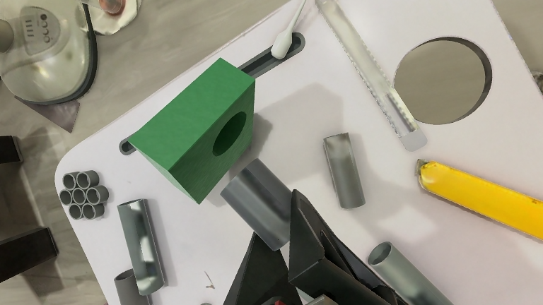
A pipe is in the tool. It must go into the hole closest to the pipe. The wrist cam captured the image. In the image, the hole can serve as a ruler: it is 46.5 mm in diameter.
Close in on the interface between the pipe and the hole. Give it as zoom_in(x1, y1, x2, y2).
zoom_in(100, 0, 370, 270)
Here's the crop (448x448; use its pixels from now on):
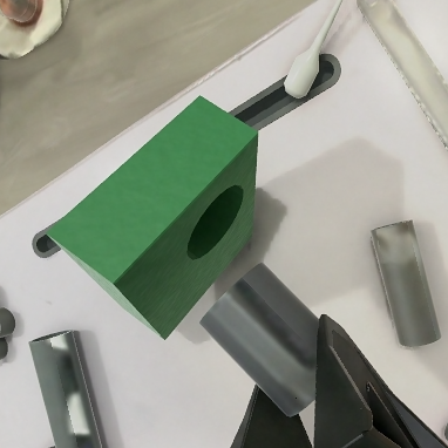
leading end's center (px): (232, 293)
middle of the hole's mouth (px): (216, 223)
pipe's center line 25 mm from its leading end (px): (269, 331)
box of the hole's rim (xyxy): [187, 185, 243, 259]
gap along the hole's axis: 32.0 mm

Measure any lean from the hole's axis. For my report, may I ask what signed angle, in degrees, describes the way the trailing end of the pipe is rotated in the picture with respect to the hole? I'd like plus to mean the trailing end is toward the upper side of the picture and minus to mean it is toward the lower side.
-10°

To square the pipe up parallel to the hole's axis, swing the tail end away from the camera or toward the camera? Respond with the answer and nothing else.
toward

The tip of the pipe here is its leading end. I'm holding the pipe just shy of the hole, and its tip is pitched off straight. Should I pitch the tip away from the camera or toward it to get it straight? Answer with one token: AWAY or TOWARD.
AWAY

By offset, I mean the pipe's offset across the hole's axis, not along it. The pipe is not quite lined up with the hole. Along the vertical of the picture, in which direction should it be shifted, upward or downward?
Upward

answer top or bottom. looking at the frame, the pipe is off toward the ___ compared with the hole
bottom

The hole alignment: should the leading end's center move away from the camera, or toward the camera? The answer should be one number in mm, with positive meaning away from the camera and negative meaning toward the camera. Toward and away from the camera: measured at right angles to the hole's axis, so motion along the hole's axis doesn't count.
17.1
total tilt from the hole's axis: 11°
